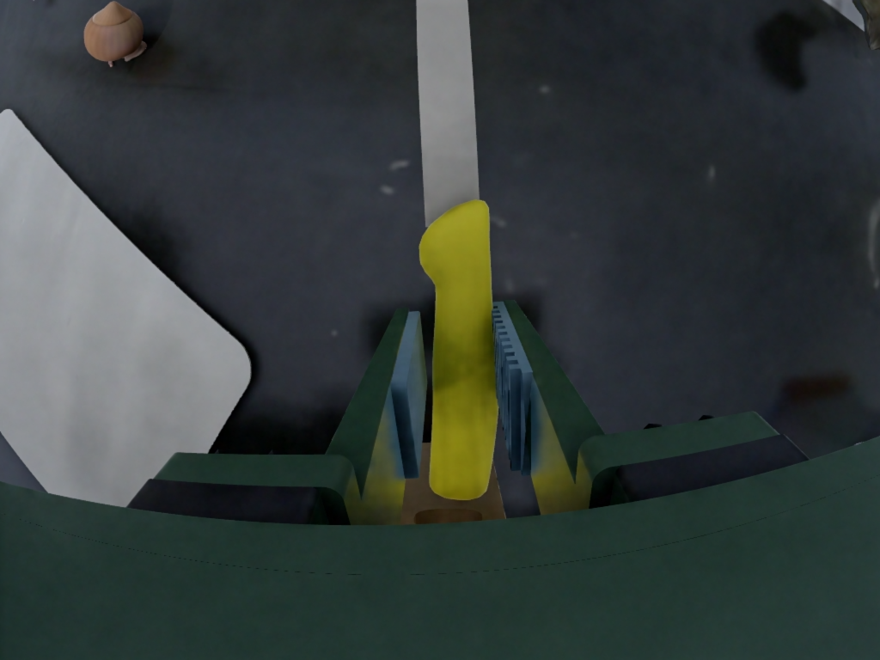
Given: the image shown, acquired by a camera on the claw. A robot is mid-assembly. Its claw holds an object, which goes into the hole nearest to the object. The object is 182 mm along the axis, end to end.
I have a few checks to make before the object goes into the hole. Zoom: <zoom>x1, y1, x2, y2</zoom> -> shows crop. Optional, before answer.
<zoom>320, 340, 620, 640</zoom>
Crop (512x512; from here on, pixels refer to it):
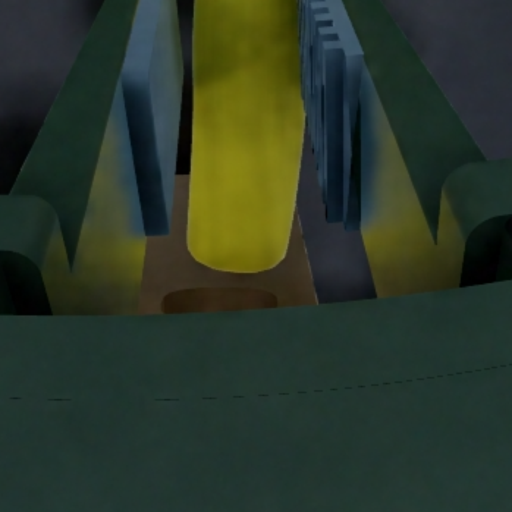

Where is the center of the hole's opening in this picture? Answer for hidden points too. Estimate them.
(219, 304)

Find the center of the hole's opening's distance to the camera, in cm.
15.7 cm

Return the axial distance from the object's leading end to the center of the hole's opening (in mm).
8.5 mm

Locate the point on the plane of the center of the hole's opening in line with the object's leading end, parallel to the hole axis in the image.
(241, 303)

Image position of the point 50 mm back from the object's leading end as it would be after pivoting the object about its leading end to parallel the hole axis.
(237, 14)

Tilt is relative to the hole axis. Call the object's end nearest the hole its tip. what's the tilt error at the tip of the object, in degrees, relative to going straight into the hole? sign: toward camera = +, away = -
-14°

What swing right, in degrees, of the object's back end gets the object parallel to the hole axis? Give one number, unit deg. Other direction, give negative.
-1
